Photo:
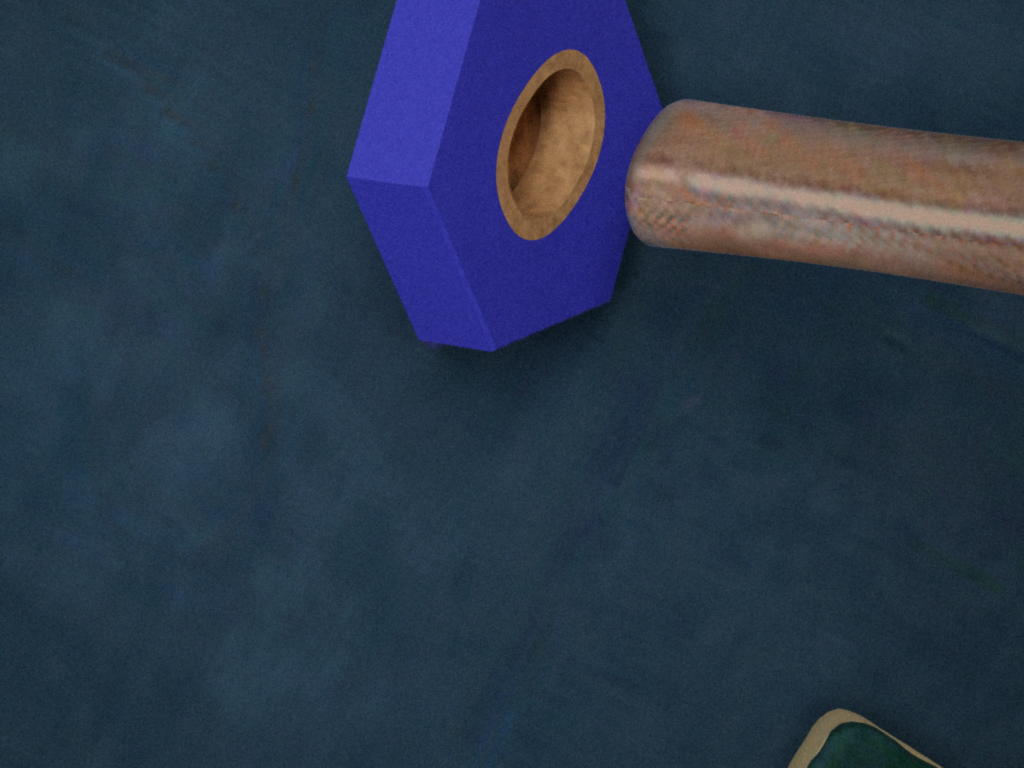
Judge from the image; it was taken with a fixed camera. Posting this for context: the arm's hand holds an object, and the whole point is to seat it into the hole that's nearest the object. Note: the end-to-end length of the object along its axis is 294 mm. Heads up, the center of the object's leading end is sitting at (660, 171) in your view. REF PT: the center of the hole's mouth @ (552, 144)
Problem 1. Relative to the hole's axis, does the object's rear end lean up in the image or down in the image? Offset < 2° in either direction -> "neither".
neither
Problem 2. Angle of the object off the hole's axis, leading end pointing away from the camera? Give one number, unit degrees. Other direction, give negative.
0
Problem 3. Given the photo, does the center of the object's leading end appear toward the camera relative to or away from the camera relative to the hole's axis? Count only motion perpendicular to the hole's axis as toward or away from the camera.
Away
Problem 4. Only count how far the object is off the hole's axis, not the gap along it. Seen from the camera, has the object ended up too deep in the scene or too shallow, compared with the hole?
Too deep
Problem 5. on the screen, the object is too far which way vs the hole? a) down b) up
a
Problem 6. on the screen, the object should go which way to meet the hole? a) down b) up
b
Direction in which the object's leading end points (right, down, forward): [-0.83, -0.15, 0.54]
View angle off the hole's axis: 58°
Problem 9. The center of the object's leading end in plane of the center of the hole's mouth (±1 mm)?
No
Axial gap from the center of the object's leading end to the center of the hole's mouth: 18.9 mm
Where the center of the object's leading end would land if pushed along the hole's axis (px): (568, 160)
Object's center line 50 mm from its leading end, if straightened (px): (925, 203)
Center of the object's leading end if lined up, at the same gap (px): (645, 155)
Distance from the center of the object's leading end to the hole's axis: 6.2 mm
